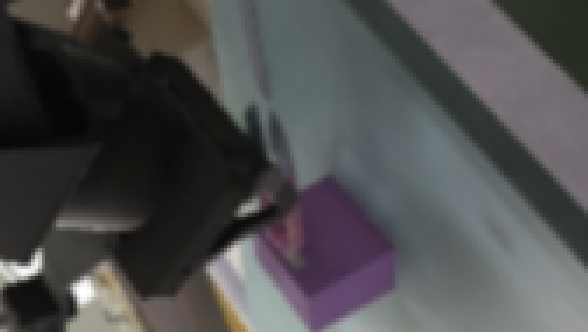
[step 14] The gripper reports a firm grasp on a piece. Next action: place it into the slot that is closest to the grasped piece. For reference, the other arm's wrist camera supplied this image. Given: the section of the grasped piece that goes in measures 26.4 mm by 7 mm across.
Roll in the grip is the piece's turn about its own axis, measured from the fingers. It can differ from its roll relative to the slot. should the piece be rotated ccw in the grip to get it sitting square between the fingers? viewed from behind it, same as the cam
no

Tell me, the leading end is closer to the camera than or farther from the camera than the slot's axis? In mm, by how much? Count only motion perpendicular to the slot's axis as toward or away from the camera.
Hard to tell from this view: somewhere between 6.0 mm closer and 5.0 mm farther. I'd look again from closer, or from another side.

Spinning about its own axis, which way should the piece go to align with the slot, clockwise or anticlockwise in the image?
It should go clockwise.

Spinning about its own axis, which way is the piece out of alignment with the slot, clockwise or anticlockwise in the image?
It's out anticlockwise.
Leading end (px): [285, 246]
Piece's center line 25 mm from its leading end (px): [280, 219]

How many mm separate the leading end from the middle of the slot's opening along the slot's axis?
Hard to tell at this size: about 0 to 27 mm. A closer look would help.
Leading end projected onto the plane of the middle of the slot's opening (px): [286, 247]
